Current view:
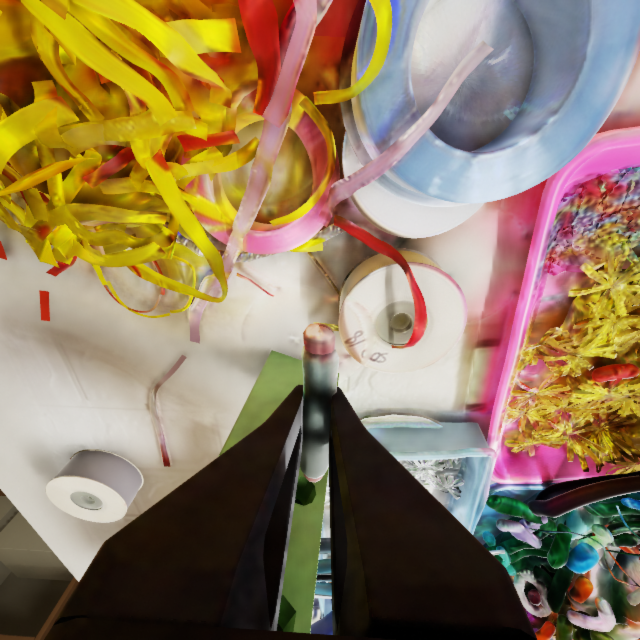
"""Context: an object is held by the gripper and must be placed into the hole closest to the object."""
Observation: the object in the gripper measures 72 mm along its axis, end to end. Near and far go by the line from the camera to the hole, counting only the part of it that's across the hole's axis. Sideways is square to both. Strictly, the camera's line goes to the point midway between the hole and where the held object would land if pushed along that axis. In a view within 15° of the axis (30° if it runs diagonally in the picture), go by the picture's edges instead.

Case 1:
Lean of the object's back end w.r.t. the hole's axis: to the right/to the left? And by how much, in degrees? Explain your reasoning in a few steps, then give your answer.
Leading end at [313, 476]
50 mm back along its center line: [317, 381]
If it were straight, that would be at [357, 391]
The difference has a component of 39.0 px to the left
At about 2.96 px/mm, that's 39.0 / 2.96 = 13.2 mm
Its back end leans asin(13.2 / 50) = 15° that way, so its leading end points to the right
=> 15° left

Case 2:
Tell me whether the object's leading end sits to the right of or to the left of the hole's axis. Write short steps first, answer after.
Leading end at [313, 476], hole at [302, 490]
Gap along the axis ≈ 10.8 mm
Pushed straight in, it lands at [306, 490]
Its miss has a component of 3.6 px to the right
Scale that way ≈ 2.36 px/mm
Offset = 3.6 / 2.36 = 1.5 mm
=> Right
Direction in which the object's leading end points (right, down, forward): [-0.04, 0.89, 0.45]
